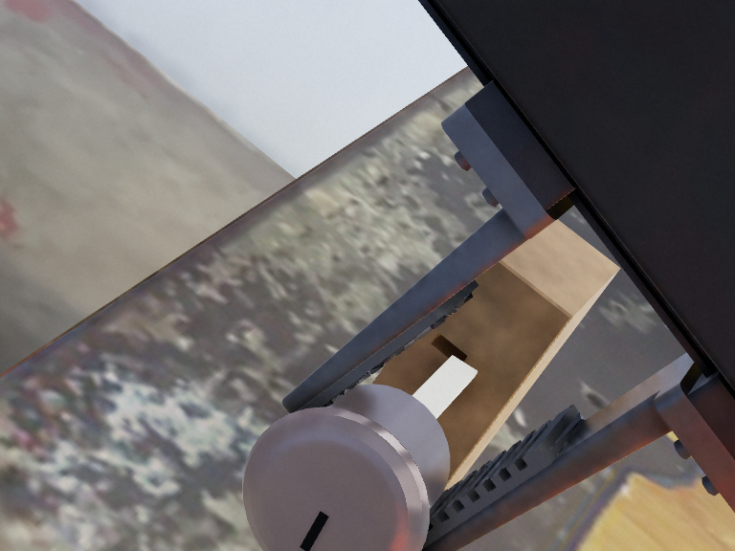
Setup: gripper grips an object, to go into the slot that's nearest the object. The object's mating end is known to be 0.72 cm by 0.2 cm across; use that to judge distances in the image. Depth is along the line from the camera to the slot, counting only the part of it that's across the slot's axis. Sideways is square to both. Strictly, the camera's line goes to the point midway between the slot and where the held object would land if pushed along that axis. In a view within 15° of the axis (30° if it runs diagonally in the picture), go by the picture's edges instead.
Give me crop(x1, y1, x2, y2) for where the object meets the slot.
crop(390, 280, 540, 430)
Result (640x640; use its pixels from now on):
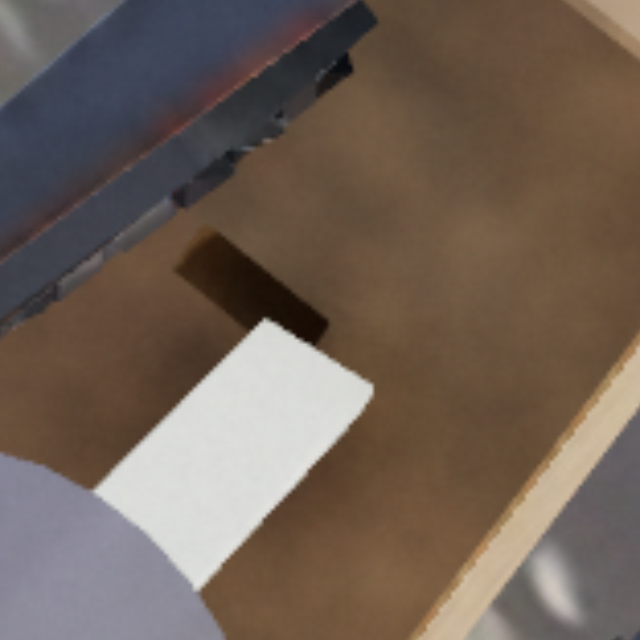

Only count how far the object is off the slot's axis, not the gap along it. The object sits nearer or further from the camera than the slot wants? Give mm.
Nearer, 2 mm.

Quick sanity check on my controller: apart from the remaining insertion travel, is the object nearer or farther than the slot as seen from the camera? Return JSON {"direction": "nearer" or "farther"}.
{"direction": "nearer"}

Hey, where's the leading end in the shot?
(312,365)

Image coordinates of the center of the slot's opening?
(251,295)

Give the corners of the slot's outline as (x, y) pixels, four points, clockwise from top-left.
(204,221), (332,322), (297,370), (170,269)

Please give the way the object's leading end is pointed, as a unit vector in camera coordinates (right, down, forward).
[0.33, -0.25, 0.91]

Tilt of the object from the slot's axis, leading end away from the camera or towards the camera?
Away

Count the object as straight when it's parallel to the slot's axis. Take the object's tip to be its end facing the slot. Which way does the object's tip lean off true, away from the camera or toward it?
Away

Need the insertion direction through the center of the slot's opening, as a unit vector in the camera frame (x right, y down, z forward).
[0.43, -0.32, 0.85]

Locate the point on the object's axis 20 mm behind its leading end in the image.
(205,477)

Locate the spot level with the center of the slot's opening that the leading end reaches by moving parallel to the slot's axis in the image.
(334,345)

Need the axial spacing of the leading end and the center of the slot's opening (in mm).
3

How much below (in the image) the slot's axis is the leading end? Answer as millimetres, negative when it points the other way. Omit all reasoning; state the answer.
+5

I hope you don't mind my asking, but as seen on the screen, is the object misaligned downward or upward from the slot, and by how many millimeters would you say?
Downward, 5 mm

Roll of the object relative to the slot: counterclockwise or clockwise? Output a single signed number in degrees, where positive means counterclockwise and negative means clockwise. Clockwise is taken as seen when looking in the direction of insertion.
+6

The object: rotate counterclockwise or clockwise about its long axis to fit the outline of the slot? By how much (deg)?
6° clockwise
